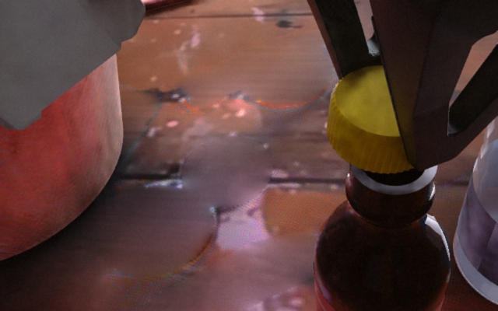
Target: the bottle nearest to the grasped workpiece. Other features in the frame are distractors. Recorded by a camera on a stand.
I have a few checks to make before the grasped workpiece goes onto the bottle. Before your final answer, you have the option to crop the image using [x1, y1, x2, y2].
[290, 60, 480, 250]
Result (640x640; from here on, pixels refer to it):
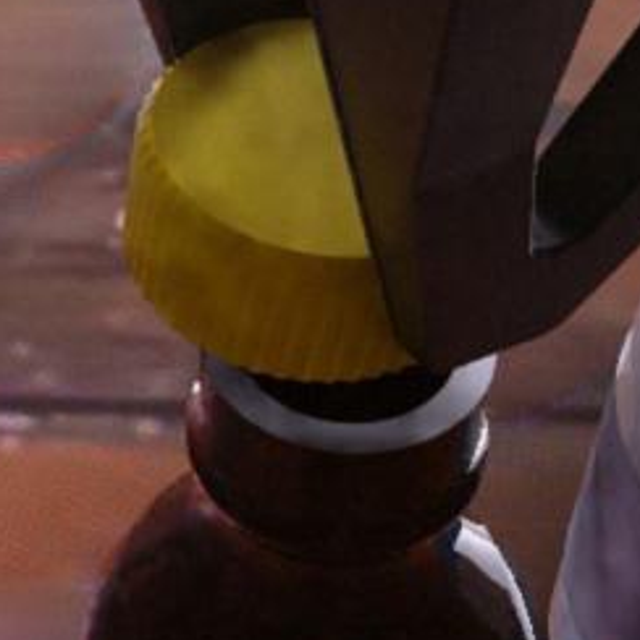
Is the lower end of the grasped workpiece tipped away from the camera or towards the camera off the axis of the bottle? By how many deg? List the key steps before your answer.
Lower end at [300, 247]
10 mm back along its center line: [319, 165]
If it were straight, that would be at [307, 167]
The difference has a component of 3.5 px away from the camera
At about 8.46 px/mm, that's 3.5 / 8.46 = 0.4 mm
Its tail end leans asin(0.4 / 10) = 2° that way, so its lower end points towards the camera
So: Towards, 2°
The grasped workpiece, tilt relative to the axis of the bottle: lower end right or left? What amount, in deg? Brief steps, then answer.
Lower end at [300, 247]
10 mm back along its center line: [319, 165]
If it were straight, that would be at [307, 167]
The difference has a component of 11.5 px right
At about 12.2 px/mm, that's 11.5 / 12.2 = 0.9 mm
Its tail end leans asin(0.9 / 10) = 5° that way, so its lower end points left
So: Left, 5°
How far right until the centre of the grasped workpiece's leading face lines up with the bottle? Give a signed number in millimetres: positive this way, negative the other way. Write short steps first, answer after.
Lower end at [300, 247], bottle at [345, 337]
Gap along the axis ≈ 4.4 mm
Pushed straight on, it lands at [297, 280]
Its miss has a component of 53.7 px left
Scale that way ≈ 11.62 px/mm
Offset = 53.7 / 11.62 = 4.6 mm
So: 4.6
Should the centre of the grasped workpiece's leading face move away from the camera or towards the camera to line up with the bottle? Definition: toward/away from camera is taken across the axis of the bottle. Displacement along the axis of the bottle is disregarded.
Towards
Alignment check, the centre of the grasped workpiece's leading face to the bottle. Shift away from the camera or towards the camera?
Towards
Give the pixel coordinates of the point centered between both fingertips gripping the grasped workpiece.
[352, 208]
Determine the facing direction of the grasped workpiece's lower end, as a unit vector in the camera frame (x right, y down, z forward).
[0.01, 0.66, 0.75]
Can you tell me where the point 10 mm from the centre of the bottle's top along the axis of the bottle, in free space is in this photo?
[354, 260]
